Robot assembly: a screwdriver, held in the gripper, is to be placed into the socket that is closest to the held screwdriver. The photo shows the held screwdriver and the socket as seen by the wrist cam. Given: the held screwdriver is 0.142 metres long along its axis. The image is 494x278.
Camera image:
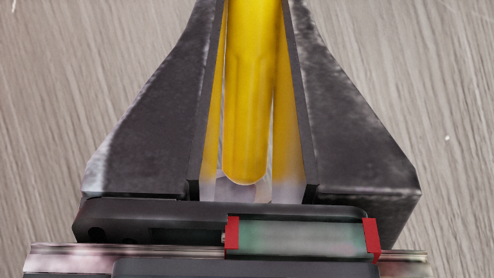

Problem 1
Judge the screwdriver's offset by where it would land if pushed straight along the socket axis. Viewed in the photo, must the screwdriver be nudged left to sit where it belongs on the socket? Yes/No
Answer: Yes

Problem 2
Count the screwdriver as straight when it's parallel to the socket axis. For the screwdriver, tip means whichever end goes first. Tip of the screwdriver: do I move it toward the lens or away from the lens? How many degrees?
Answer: Away from the lens, 4°

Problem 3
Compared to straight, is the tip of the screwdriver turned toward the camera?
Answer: Yes

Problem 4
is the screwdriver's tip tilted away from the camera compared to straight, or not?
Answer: no

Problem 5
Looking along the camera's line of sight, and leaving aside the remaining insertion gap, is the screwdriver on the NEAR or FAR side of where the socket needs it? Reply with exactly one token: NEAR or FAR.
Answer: FAR

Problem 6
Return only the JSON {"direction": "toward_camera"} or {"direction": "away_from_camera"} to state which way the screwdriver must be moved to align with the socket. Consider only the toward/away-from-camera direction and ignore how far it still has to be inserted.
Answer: {"direction": "toward_camera"}

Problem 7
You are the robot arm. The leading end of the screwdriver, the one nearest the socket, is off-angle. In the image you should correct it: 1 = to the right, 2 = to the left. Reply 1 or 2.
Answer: 1

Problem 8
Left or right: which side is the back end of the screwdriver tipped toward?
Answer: Right

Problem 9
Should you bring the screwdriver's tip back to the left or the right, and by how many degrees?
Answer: The right, 4°
